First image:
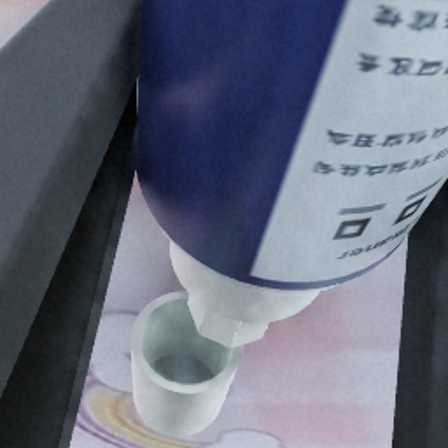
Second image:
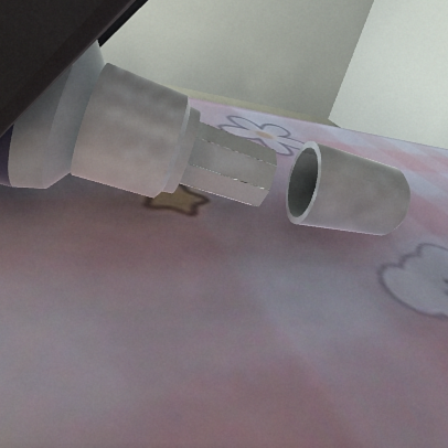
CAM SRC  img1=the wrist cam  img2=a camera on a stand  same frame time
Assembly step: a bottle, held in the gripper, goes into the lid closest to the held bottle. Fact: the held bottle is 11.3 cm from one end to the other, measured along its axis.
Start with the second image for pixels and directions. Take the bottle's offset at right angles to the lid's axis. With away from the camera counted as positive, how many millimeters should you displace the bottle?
-7 mm
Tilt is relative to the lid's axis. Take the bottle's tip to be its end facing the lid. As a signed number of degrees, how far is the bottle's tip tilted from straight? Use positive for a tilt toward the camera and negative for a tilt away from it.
-2°
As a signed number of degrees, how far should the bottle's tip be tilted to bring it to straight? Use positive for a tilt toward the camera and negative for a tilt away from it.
+2°
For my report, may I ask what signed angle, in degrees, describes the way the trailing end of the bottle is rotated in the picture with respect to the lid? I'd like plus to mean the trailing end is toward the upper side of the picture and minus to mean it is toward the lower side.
+6°
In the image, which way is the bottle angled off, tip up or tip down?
Tip down
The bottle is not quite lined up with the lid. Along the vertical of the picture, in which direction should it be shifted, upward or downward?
Upward
